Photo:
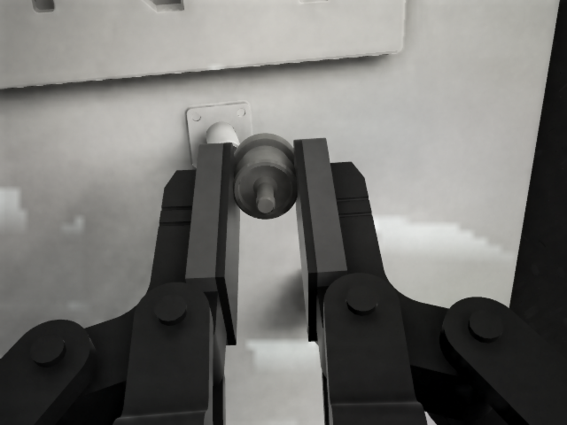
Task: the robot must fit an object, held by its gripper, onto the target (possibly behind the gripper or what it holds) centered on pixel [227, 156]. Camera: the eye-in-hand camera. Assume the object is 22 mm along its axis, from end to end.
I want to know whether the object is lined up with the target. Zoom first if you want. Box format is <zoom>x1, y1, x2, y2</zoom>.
<zoom>190, 50, 370, 230</zoom>
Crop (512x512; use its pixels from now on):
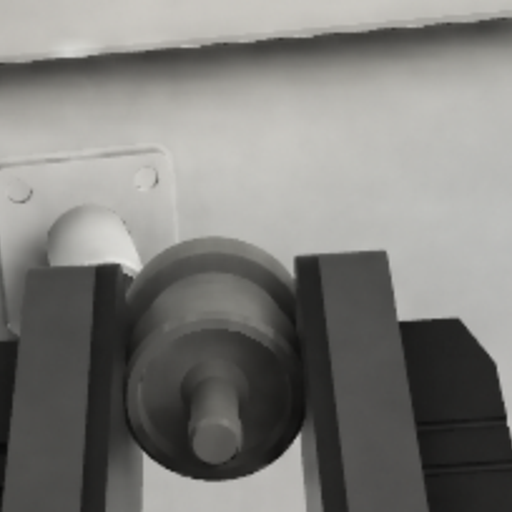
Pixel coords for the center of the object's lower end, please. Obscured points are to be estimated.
[214, 322]
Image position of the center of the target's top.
[108, 301]
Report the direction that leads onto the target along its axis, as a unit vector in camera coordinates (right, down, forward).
[-0.21, -0.45, 0.87]
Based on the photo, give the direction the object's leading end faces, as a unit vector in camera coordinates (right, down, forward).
[-0.03, -0.45, 0.89]
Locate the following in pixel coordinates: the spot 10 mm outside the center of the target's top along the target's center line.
[123, 344]
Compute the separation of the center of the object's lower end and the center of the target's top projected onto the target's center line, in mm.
20.1
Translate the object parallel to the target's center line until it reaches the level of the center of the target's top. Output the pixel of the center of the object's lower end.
[173, 238]
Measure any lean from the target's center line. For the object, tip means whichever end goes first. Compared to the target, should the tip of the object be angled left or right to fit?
Left.
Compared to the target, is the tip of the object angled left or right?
Right.
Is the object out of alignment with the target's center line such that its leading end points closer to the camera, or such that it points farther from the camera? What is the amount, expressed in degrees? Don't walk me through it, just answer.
4° farther
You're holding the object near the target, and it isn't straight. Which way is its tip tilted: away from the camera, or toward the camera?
away
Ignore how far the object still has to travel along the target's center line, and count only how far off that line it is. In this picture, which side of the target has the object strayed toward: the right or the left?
It has strayed toward the right.
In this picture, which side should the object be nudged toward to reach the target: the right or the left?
It should be nudged toward the left.
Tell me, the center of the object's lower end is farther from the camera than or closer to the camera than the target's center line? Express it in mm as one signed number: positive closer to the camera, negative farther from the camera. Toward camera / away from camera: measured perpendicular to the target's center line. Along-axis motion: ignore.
3.3
